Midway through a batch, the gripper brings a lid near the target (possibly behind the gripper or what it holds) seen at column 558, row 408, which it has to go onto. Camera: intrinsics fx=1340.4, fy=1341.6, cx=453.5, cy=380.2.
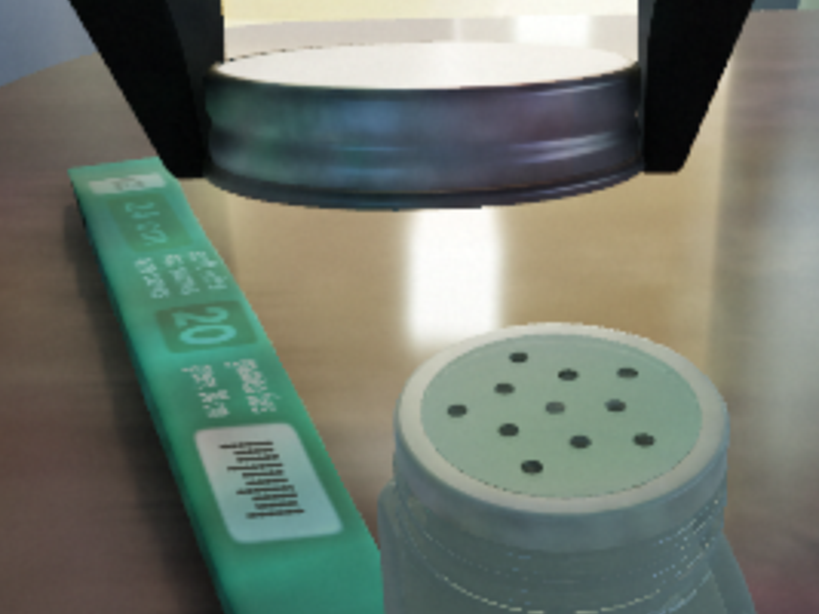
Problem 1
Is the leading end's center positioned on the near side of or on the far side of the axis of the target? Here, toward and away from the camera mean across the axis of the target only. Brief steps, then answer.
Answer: Leading end at (425, 167), target at (558, 408)
Gap along the axis ≈ 31.9 mm
Pushed straight on, it lands at (435, 422)
Its miss has a component of 13.9 px to the near side
Scale that way ≈ 4.99 px/mm
Offset = 13.9 / 4.99 = 2.8 mm
Answer: Near side
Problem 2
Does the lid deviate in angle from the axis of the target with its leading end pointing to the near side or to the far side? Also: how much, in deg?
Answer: 14° to the near side
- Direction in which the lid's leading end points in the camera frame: [0.01, 0.94, 0.33]
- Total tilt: 15°
